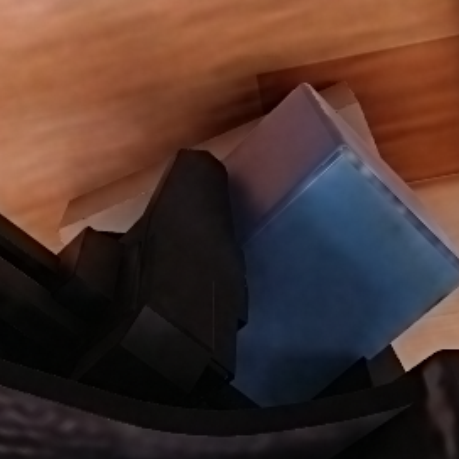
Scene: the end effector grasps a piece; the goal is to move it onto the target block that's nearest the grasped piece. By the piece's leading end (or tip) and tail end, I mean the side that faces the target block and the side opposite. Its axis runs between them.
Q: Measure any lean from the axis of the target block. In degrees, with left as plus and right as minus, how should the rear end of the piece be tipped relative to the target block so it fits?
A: +4°

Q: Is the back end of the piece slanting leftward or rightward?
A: It slants rightward.

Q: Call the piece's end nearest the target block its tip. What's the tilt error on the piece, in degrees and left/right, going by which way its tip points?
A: 4° left

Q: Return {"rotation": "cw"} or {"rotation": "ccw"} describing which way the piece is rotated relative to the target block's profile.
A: {"rotation": "ccw"}
